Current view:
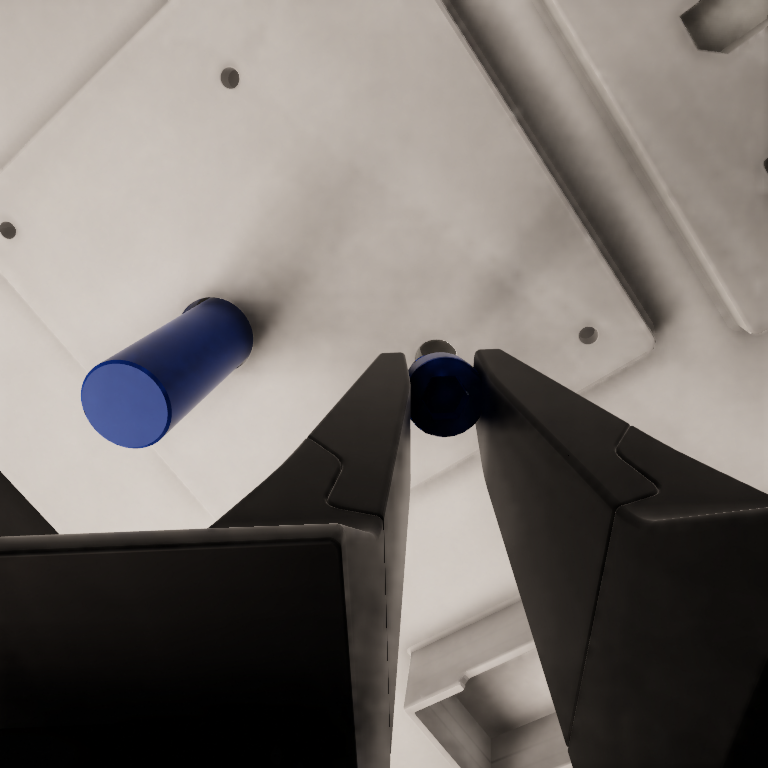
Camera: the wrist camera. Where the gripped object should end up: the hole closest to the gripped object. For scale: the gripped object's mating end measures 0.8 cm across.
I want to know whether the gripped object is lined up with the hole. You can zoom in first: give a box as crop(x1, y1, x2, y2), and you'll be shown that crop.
crop(290, 270, 530, 510)
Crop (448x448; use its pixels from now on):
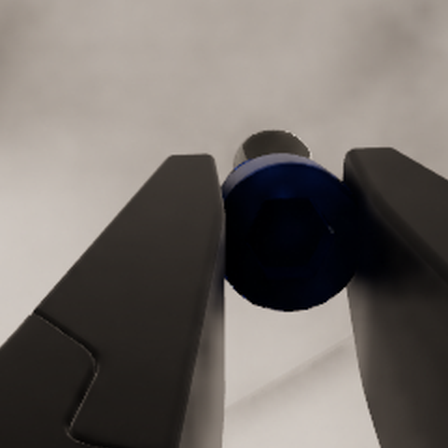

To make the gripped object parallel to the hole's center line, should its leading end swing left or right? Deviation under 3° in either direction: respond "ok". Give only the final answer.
right

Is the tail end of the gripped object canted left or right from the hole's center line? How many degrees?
7° right

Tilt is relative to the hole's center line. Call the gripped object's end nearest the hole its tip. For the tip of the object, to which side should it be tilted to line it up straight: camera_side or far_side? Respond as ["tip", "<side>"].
["tip", "camera_side"]

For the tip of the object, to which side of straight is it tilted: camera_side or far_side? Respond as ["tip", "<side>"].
["tip", "far_side"]

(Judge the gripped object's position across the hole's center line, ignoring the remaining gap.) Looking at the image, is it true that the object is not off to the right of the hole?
Yes

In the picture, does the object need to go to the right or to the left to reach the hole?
It needs to go to the right.

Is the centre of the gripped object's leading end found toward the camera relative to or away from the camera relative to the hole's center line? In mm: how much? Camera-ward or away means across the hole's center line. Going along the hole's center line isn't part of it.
2 mm toward
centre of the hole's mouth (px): [273, 167]
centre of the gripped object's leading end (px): [259, 195]
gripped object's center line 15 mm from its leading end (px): [273, 215]
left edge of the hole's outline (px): [235, 159]
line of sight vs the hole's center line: 19°
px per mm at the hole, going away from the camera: 8.2
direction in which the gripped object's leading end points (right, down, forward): [-0.02, -0.14, 0.99]
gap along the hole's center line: 14 mm
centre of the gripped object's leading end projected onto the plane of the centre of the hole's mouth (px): [269, 153]
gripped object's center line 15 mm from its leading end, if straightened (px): [247, 250]
